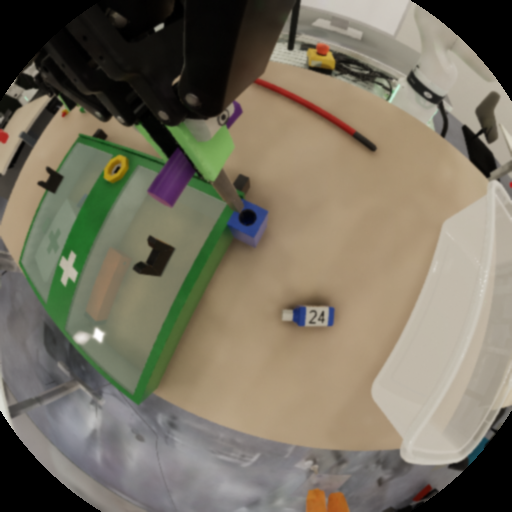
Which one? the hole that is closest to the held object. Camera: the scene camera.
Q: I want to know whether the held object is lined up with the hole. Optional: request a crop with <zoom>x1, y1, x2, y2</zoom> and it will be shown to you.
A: <zoom>190, 160, 290, 260</zoom>
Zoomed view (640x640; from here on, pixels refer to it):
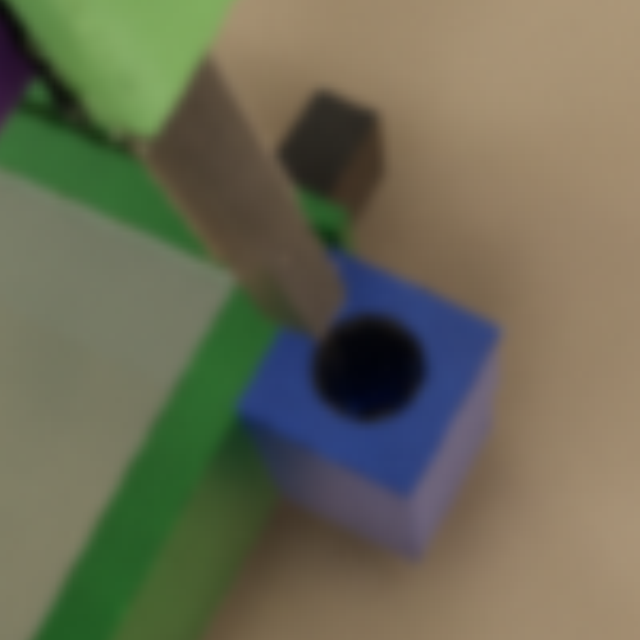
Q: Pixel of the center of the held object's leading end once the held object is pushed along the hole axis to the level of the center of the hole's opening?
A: (326,362)
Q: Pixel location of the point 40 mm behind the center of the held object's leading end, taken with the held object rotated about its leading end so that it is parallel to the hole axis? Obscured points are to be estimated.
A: (273,167)
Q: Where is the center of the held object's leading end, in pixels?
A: (313,314)
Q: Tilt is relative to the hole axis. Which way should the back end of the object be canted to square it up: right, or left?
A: It should be canted right.
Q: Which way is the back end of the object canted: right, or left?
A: It's canted left.
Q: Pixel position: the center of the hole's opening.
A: (367,367)
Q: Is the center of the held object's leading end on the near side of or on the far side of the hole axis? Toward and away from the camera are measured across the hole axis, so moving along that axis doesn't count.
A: far side
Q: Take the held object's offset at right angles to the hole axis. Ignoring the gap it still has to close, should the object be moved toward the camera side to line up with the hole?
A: Yes
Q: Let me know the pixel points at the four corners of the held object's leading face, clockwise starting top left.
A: (304,283), (349,300), (322,346), (277,328)
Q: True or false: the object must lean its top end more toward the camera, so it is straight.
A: True
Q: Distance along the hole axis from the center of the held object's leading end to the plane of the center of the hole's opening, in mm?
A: Can't tell exactly from this far: roughly 5 to 24 mm. A closer look would settle it.
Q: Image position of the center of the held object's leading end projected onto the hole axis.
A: (359,319)
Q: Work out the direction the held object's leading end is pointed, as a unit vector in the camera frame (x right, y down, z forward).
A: [0.22, 0.25, 0.94]
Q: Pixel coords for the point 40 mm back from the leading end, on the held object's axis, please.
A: (196,136)
